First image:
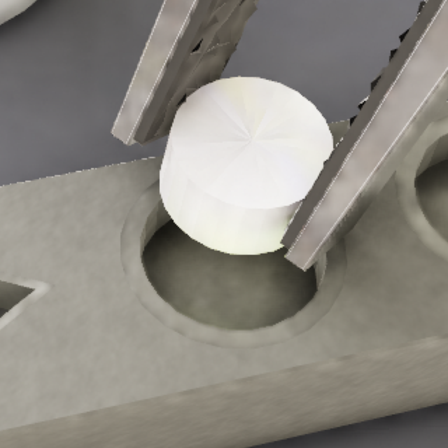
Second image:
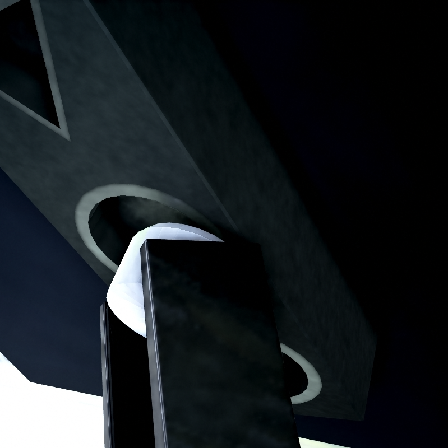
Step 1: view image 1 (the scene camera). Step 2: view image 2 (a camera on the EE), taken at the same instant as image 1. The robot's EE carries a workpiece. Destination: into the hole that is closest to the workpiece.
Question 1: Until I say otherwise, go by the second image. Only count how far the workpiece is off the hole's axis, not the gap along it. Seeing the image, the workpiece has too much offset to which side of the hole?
The right

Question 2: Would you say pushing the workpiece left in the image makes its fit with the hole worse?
No

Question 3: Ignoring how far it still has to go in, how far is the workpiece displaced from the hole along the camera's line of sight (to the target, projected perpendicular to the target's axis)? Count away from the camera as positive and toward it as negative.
-5 mm

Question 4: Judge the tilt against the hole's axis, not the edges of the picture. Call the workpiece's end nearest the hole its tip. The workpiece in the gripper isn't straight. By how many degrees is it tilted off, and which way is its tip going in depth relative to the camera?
4°, tip toward the camera

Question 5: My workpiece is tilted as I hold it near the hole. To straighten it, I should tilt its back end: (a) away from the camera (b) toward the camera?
b
